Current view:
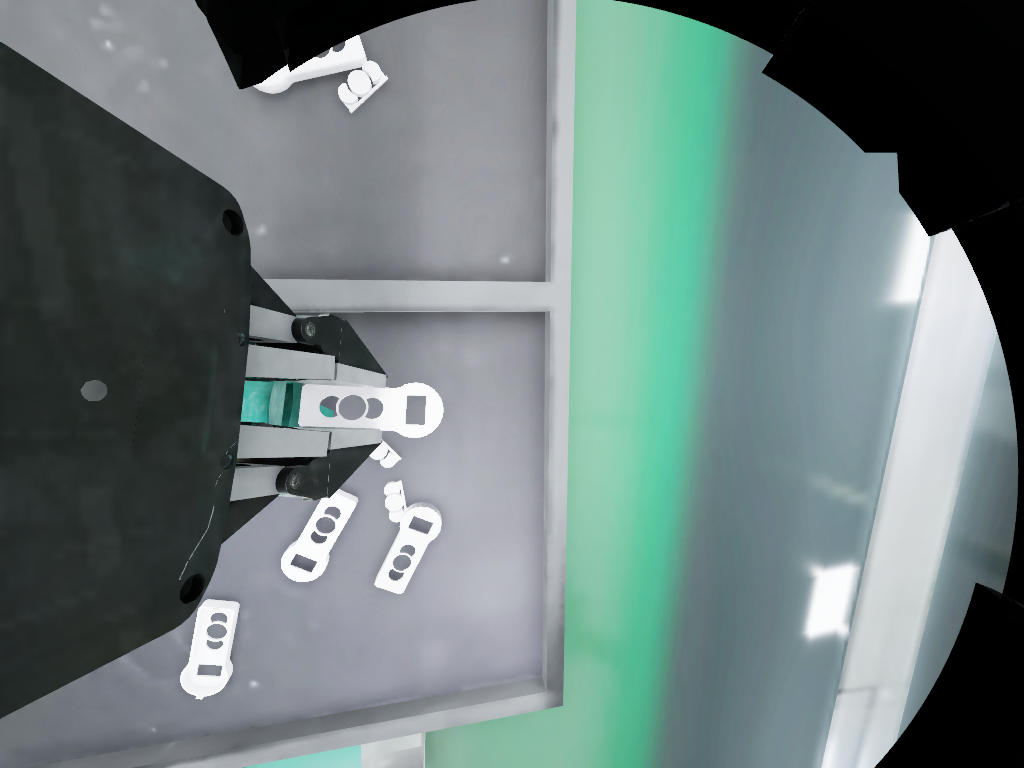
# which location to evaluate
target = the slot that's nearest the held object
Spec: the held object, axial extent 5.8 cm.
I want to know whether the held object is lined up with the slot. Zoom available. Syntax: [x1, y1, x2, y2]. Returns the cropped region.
[230, 310, 460, 540]
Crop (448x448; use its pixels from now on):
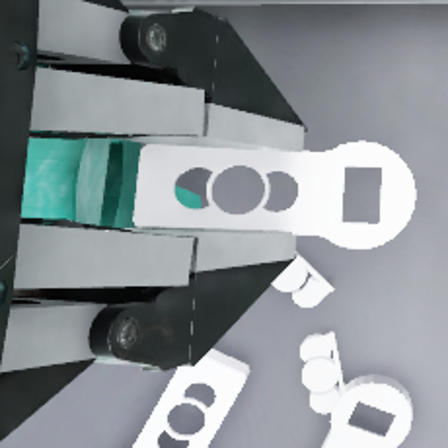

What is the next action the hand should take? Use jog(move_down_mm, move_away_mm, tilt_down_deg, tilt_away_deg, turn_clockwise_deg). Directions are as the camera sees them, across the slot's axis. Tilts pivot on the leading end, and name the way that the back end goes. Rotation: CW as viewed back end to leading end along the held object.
jog(0.3, -6.2, 0, -6, 0)
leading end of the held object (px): (141, 187)
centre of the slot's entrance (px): (113, 187)
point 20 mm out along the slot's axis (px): (216, 192)
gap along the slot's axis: 3.2 mm
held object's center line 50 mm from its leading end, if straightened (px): (379, 198)
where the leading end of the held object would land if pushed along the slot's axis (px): (125, 186)
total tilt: 6°
